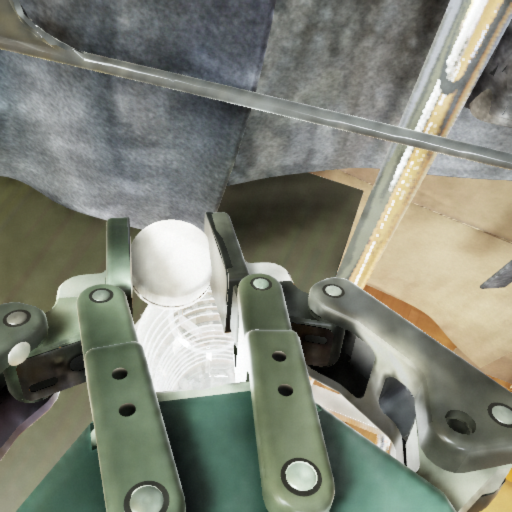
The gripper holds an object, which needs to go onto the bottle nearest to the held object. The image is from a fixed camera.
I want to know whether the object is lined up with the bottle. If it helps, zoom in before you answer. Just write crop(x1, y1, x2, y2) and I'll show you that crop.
crop(20, 130, 280, 390)
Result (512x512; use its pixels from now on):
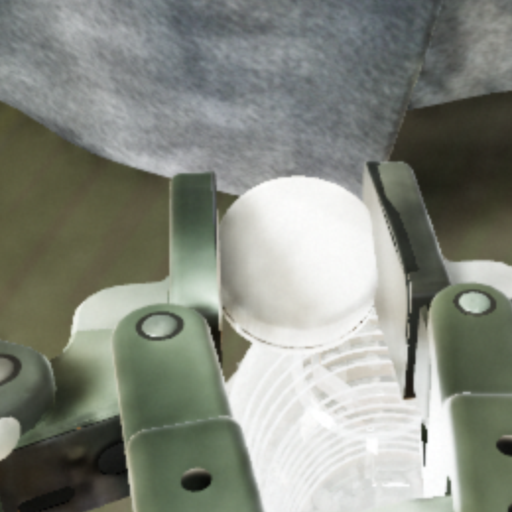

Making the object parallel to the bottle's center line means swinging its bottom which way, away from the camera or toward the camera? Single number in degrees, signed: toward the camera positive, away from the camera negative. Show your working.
Bottom at [298, 277]
10 mm back along its center line: [300, 252]
If it were straight, that would be at [292, 249]
The difference has a component of 3.9 px toward the camera
At about 5.34 px/mm, that's 3.9 / 5.34 = 0.7 mm
Its rear end leans asin(0.7 / 10) = 4° that way, so its bottom points away from the camera
Final answer: 4

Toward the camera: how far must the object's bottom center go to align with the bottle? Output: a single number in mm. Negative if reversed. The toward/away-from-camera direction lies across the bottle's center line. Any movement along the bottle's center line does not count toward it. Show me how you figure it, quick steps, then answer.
Bottom at [298, 277], bottle at [371, 336]
Gap along the axis ≈ 5.1 mm
Pushed straight on, it lands at [300, 290]
Its miss has a component of 56.7 px away from the camera
Scale that way ≈ 5.16 px/mm
Offset = 56.7 / 5.16 = 11.0 mm
Final answer: 11.0

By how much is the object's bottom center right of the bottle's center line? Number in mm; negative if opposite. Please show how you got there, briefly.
Bottom at [298, 277], bottle at [371, 336]
Gap along the axis ≈ 5.1 mm
Pushed straight on, it lands at [300, 290]
Its miss has a component of 62.1 px left
Scale that way ≈ 5.75 px/mm
Offset = 62.1 / 5.75 = 10.8 mm
Final answer: -10.8

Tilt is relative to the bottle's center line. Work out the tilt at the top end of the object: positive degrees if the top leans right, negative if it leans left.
+7°

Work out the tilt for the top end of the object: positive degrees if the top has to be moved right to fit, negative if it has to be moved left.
-7°
